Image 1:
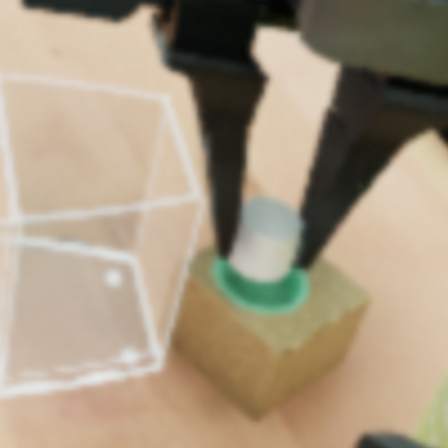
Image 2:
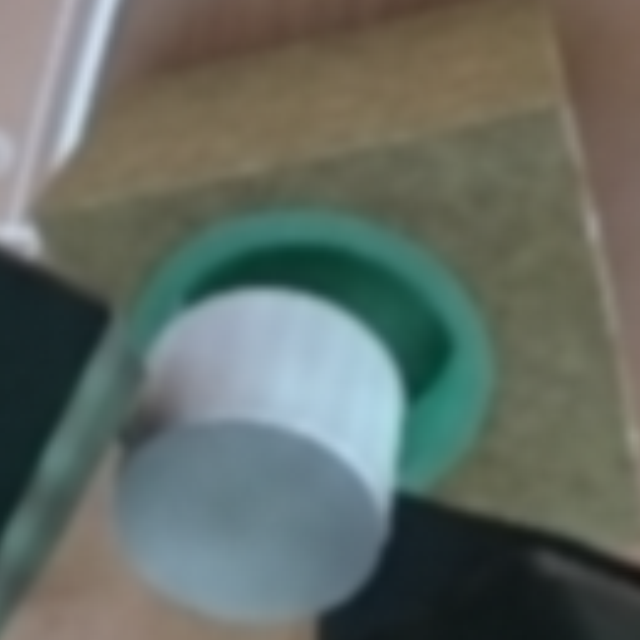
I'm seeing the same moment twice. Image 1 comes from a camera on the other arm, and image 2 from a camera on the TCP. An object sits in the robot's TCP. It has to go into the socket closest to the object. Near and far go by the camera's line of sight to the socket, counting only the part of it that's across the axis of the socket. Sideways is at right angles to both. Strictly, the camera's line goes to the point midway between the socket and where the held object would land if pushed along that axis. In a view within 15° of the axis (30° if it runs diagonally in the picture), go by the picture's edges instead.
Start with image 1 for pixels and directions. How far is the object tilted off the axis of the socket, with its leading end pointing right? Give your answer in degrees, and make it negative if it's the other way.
-2
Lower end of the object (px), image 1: [257, 258]
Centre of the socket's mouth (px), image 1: [261, 277]
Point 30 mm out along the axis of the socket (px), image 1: [282, 210]
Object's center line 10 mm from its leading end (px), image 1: [265, 236]
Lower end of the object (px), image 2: [272, 397]
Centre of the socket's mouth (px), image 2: [307, 374]
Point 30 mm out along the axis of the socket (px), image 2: [262, 581]
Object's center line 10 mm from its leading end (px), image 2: [258, 465]
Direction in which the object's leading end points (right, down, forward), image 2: [0.12, -0.31, 0.94]
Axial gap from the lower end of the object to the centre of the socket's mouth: 8 mm
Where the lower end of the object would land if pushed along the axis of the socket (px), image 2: [283, 353]
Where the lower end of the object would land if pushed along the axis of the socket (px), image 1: [252, 274]
